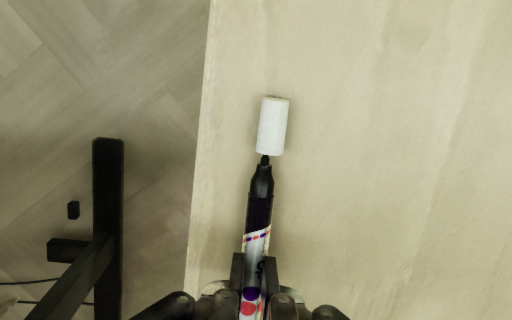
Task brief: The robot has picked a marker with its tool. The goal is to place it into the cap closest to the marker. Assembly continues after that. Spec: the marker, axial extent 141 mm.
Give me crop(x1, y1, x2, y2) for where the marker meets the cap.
crop(210, 120, 310, 220)
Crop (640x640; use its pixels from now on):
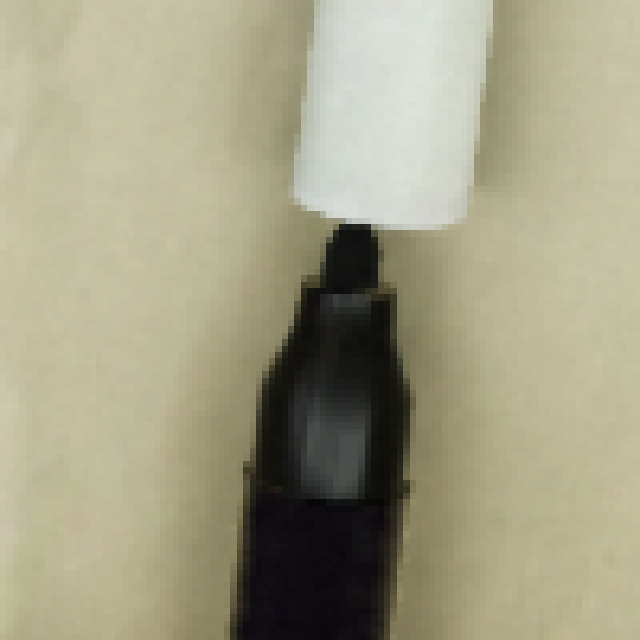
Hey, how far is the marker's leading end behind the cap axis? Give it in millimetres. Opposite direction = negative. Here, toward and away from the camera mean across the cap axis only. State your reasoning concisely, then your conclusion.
Leading end at (357, 210), cap at (379, 202)
Gap along the axis ≈ 1.4 mm
Pushed straight in, it lands at (359, 195)
Its miss has a component of 4.7 px away from the viewer
Scale that way ≈ 3.07 px/mm
Offset = 4.7 / 3.07 = 1.5 mm
Final answer: 1.5
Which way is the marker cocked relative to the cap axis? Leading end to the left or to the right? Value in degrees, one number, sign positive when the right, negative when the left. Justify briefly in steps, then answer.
Leading end at (357, 210)
30 mm back along its center line: (319, 549)
If it were straight, that would be at (316, 540)
The difference has a component of 4.0 px to the right
At about 11.53 px/mm, that's 4.0 / 11.53 = 0.3 mm
Its rear end leans asin(0.3 / 30) = 1° that way, so its leading end points to the left
Final answer: -1
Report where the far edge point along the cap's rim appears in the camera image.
(381, 181)
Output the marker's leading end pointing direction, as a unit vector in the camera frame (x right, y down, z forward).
[0.10, -0.97, -0.22]
